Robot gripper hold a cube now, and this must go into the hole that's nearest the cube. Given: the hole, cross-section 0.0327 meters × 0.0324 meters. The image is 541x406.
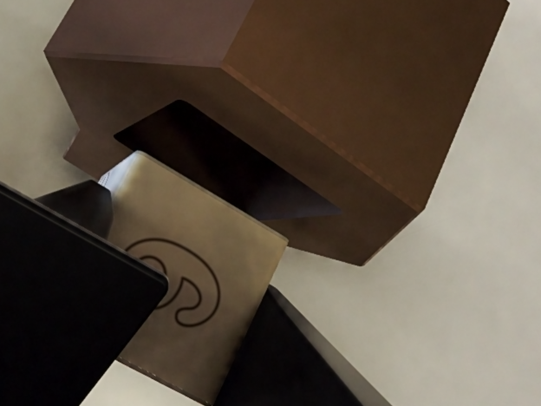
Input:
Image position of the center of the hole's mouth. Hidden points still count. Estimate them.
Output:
[217, 171]

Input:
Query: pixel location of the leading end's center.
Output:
[187, 205]

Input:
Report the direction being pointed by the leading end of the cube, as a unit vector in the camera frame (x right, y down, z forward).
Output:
[0.45, -0.87, 0.20]

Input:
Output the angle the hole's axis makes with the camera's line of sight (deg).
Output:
71

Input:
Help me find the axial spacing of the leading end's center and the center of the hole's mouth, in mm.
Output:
5.7

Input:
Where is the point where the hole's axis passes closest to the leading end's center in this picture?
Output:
[203, 199]

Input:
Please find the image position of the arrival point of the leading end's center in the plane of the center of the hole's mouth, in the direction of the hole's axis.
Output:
[200, 178]

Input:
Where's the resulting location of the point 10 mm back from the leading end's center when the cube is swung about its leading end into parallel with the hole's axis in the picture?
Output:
[162, 253]

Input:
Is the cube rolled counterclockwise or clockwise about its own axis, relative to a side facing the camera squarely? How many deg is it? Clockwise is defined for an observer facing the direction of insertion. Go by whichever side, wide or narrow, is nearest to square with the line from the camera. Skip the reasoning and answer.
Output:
14° clockwise

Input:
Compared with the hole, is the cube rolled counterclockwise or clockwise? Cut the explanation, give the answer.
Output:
Counterclockwise

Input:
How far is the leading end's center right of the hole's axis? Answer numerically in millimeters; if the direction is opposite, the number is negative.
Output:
-2.1

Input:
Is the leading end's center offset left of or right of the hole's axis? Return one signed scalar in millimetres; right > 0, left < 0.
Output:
-2.1

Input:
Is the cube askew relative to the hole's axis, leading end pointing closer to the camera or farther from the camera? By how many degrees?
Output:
1° closer

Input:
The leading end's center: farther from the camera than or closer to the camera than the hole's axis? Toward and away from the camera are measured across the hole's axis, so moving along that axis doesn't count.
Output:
Farther

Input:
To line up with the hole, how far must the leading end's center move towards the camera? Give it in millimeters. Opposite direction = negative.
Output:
8.0

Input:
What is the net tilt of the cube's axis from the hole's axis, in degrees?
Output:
1
